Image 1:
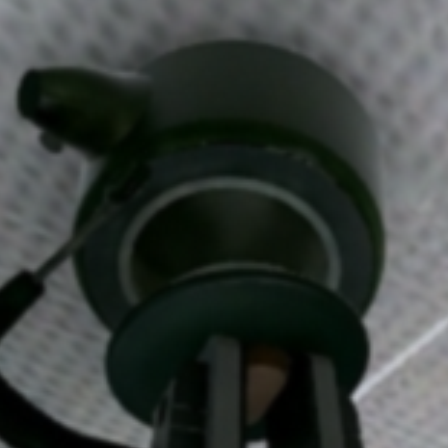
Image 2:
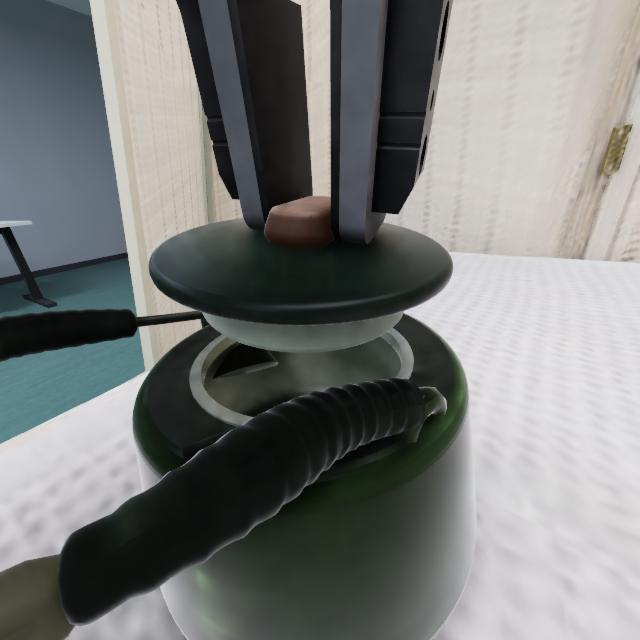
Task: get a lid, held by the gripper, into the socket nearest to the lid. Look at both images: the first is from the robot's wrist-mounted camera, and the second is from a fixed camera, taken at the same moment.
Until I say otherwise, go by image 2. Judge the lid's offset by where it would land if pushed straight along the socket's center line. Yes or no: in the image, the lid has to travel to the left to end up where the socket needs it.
Yes
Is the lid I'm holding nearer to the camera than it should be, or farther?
It's nearer than it should be.
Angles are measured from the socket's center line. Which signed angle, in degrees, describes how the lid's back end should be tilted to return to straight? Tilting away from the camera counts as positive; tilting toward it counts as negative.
+6.5°
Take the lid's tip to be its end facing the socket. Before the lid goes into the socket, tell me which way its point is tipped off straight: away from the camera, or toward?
Away
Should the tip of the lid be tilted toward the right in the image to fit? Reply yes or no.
yes
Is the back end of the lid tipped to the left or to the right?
right
